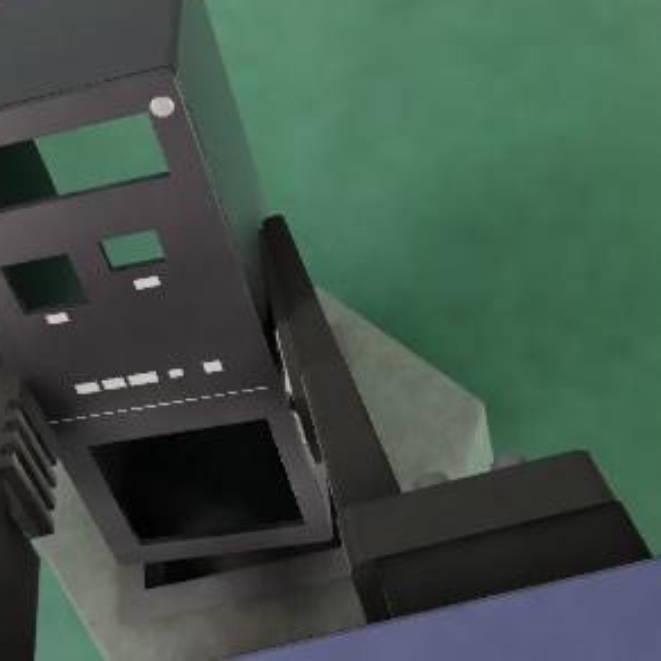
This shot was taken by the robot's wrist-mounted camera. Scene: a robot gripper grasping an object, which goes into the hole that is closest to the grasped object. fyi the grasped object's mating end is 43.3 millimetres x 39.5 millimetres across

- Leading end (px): [223, 451]
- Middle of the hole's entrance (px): [241, 456]
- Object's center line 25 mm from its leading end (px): [187, 364]
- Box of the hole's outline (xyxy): [138, 346, 374, 590]
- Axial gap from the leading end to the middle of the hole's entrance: 4 mm
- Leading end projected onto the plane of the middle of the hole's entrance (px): [229, 464]
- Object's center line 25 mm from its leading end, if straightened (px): [187, 366]
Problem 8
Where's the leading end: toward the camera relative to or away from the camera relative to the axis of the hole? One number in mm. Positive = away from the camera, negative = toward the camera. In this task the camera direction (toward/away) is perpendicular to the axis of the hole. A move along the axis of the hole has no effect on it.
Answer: -1
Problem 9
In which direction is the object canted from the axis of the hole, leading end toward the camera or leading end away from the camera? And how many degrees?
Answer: 1.0° toward
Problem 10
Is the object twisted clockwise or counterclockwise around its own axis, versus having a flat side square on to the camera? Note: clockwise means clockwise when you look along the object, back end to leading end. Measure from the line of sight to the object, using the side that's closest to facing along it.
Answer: Clockwise
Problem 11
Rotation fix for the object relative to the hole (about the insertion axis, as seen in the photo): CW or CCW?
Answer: CCW
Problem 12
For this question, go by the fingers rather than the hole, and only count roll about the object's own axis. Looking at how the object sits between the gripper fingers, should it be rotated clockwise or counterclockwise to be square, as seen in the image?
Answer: Counterclockwise
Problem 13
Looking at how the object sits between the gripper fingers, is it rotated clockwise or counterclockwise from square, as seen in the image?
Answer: Clockwise
